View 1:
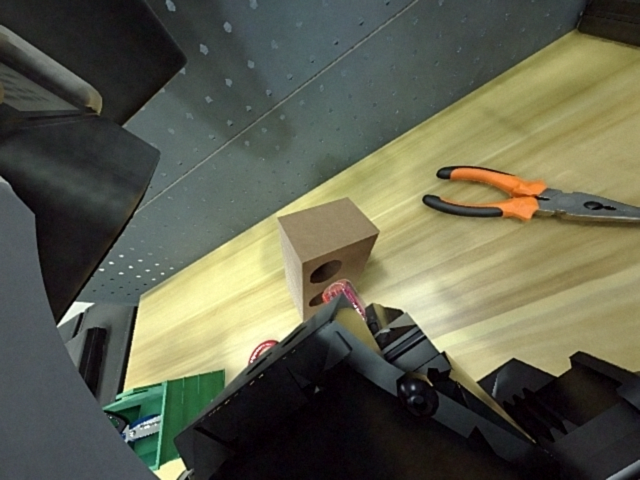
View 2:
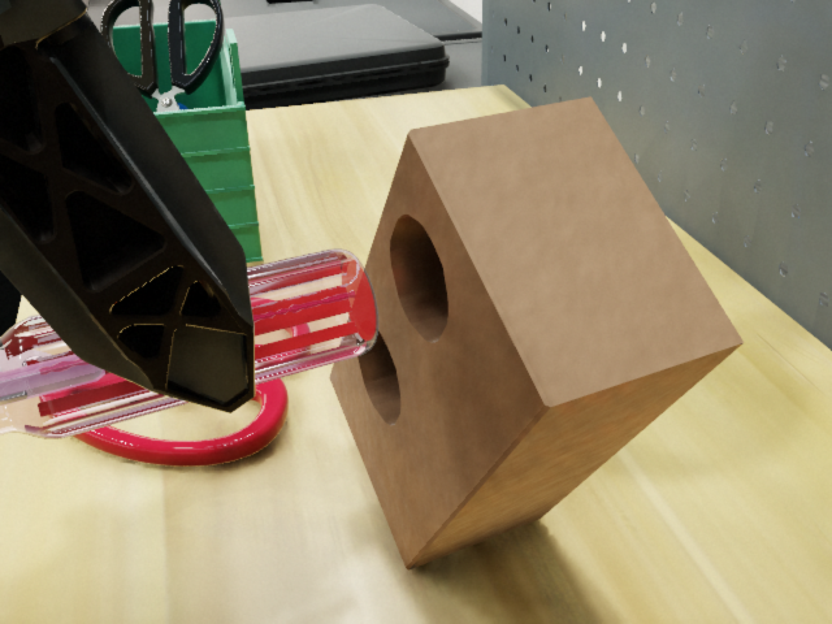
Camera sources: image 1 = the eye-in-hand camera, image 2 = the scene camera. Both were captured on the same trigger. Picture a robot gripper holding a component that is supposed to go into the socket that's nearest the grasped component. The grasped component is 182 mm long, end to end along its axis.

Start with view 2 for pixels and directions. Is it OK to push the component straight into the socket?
Yes. It's lined up and straight, so guide it straight in.
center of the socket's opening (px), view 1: (326, 272)
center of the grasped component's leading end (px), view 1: (334, 287)
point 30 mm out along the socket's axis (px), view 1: (349, 309)
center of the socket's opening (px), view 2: (418, 279)
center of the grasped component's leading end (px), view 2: (361, 298)
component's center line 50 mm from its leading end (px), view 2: (107, 362)
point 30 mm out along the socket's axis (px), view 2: (278, 314)
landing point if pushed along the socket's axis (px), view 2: (416, 284)
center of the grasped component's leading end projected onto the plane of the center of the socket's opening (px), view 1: (326, 273)
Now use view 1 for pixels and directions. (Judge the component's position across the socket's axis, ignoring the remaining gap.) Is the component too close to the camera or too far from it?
Too far
